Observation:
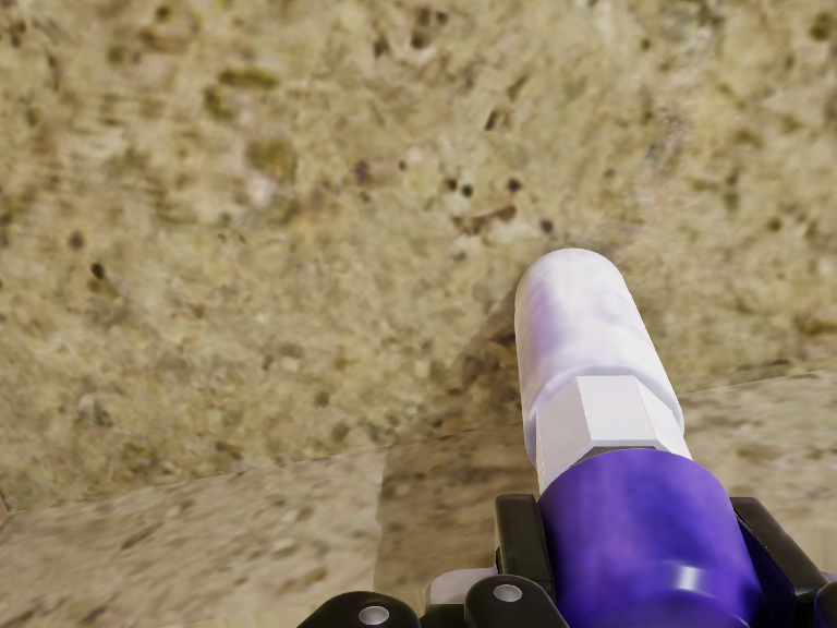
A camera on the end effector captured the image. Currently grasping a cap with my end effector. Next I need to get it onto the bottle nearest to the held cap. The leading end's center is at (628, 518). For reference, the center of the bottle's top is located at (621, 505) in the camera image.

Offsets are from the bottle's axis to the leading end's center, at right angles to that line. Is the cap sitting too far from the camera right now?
No
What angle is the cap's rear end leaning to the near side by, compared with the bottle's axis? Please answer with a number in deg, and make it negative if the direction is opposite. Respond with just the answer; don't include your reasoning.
-10.3
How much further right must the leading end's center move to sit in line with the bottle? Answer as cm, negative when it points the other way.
-0.05
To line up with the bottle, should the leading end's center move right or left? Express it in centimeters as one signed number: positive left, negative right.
0.05
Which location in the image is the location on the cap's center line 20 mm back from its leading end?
(649, 607)
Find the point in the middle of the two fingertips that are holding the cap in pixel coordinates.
(622, 537)
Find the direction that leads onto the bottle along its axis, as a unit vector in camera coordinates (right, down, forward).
[0.07, -0.37, 0.92]
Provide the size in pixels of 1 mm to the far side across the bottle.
4.4
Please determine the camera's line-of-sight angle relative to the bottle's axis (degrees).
35.2°
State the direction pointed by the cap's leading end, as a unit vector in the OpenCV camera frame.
[0.03, -0.53, 0.85]
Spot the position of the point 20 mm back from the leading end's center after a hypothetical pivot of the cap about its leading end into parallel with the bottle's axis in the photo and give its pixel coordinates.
(647, 591)
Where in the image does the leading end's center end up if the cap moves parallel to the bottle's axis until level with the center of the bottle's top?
(622, 497)
